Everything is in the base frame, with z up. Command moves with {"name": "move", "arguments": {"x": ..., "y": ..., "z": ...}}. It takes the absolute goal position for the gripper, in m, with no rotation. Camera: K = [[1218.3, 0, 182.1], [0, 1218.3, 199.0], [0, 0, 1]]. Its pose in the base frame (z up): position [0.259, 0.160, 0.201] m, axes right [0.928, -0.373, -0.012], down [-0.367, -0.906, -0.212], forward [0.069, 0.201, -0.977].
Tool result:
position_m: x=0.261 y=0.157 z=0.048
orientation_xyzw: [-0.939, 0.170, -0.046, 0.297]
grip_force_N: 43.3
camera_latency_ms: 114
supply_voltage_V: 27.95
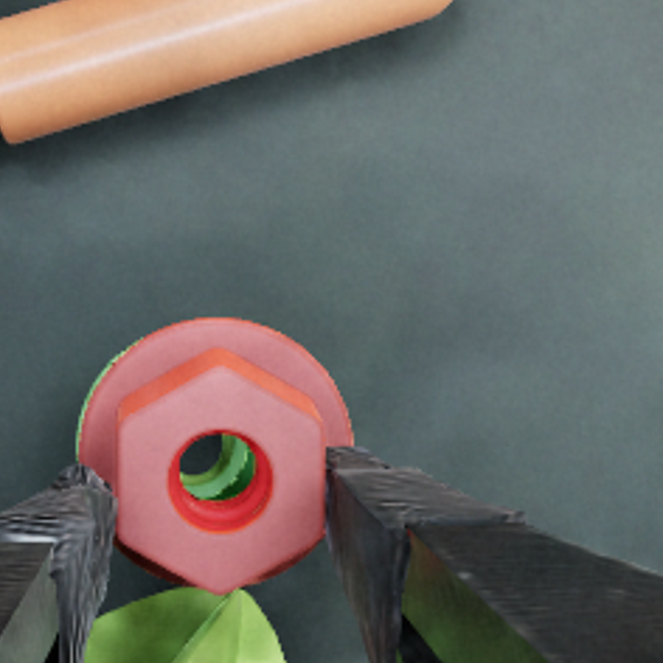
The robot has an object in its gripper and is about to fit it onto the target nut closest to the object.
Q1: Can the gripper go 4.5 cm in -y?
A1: {"name": "move", "arguments": {"x": 0.261, "y": 0.112, "z": 0.048}}
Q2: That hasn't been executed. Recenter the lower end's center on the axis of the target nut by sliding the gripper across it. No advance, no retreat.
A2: {"name": "move", "arguments": {"x": 0.259, "y": 0.160, "z": 0.048}}
